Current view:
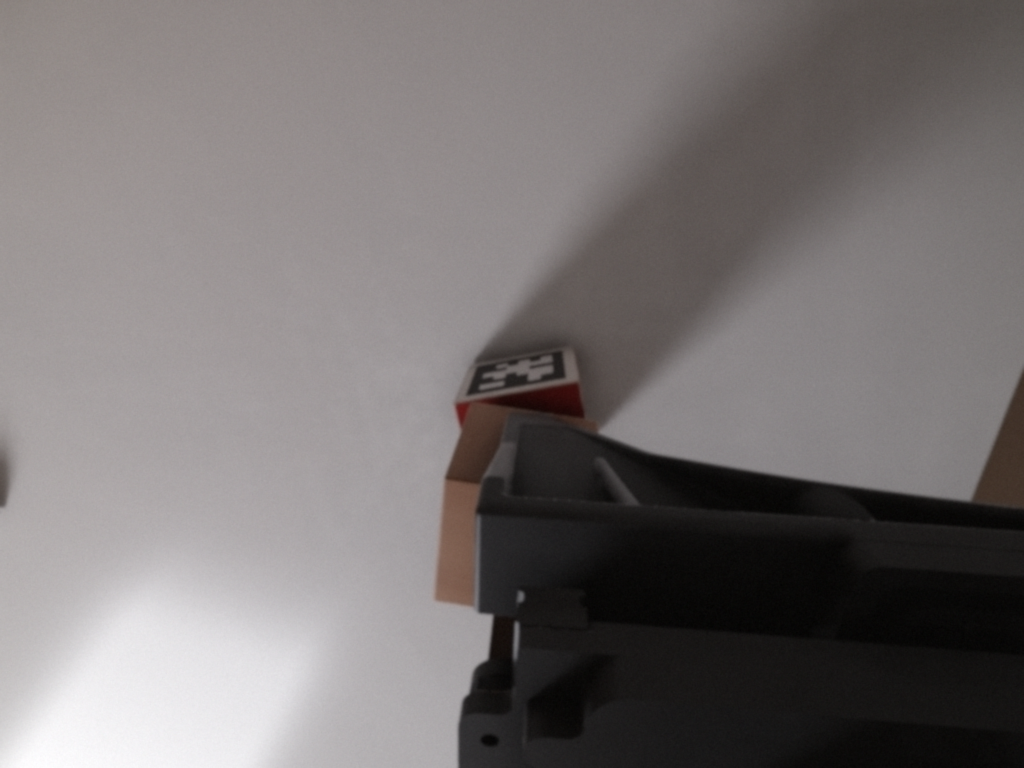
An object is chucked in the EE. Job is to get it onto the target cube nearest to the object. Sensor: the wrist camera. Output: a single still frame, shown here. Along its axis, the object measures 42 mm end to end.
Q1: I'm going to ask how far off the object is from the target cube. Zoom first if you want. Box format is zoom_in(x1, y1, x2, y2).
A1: zoom_in(410, 310, 720, 620)
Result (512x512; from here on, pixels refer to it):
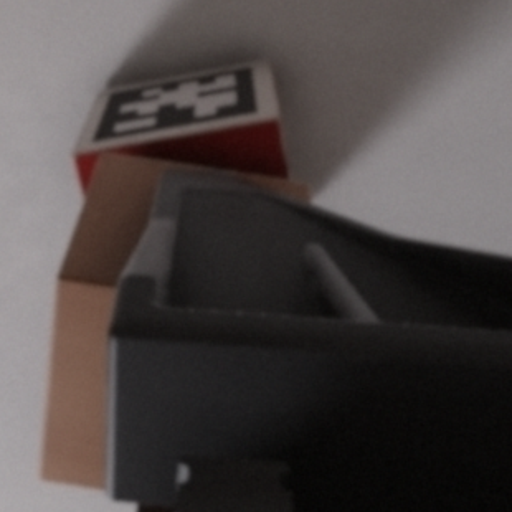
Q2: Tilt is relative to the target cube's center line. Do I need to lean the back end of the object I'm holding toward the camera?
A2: Yes.
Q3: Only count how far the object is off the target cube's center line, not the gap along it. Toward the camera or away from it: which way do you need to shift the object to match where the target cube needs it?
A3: Toward
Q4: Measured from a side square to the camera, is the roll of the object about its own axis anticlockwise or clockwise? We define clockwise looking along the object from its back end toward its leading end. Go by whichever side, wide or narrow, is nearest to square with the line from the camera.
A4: clockwise
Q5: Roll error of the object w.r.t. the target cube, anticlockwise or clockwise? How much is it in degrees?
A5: clockwise, 20°
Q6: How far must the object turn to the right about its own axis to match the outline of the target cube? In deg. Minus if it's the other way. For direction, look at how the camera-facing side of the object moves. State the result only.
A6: -20
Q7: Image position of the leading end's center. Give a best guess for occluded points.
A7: (192, 255)
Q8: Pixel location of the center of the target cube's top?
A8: (194, 231)
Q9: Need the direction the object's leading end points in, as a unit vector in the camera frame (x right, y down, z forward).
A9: [0.08, -0.39, 0.92]
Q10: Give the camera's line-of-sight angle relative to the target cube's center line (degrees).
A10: 26°
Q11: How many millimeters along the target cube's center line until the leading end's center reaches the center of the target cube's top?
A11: 2.6 mm
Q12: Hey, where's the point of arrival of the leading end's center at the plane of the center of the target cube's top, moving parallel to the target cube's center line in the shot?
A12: (192, 249)
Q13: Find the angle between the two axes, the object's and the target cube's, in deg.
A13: 5°
